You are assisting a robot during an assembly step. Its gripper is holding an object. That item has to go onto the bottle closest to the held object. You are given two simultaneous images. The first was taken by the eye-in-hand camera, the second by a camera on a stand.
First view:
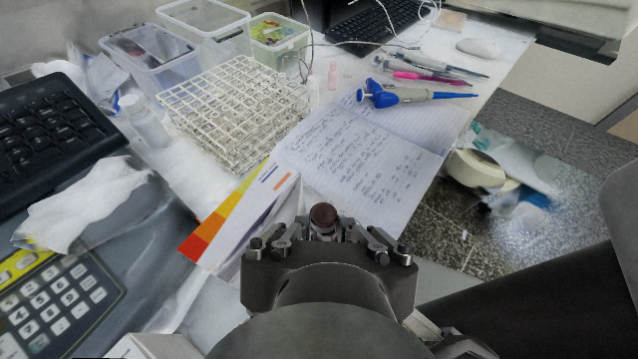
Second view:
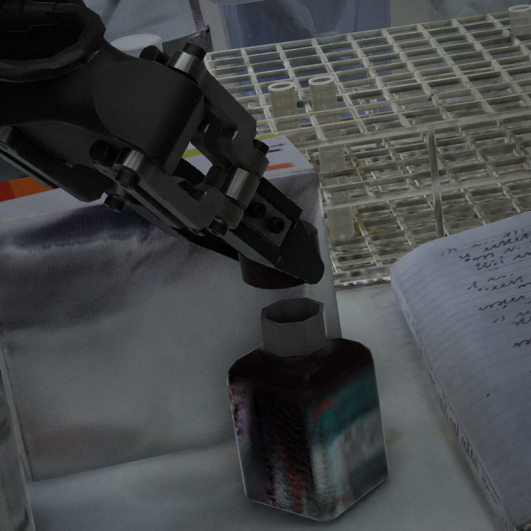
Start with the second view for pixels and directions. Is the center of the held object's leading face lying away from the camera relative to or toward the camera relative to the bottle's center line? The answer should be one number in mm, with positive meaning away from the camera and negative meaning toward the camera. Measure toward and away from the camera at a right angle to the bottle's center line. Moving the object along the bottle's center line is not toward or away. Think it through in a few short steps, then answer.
The second view: leading end at (282, 273), bottle at (292, 311)
The first view: leading end at (323, 220), bottle at (327, 227)
Let g be the gap along the axis, d the offset away from the second view's camera, and s the offset to the right in the second view
s ≈ -1.8 mm
In the second view it looks 12.9 mm out along the axis: 0.92 g + 0.4 d = 12.9
In the first view it looks -4.9 mm across the axis (right is positive): -0.81 d + 0.59 s = -4.9
Solving: g = 12.0 mm, d = 4.7 mm
Final answer: 4.7
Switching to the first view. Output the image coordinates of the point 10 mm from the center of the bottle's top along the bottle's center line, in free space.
(327, 223)
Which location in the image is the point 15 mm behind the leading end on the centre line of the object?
(323, 214)
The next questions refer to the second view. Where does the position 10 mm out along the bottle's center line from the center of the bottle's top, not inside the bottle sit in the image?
(289, 283)
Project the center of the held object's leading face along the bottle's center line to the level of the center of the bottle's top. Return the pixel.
(286, 306)
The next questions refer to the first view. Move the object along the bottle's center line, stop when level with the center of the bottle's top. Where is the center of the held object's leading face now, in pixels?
(322, 225)
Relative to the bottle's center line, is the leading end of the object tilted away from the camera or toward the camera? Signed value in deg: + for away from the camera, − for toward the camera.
0
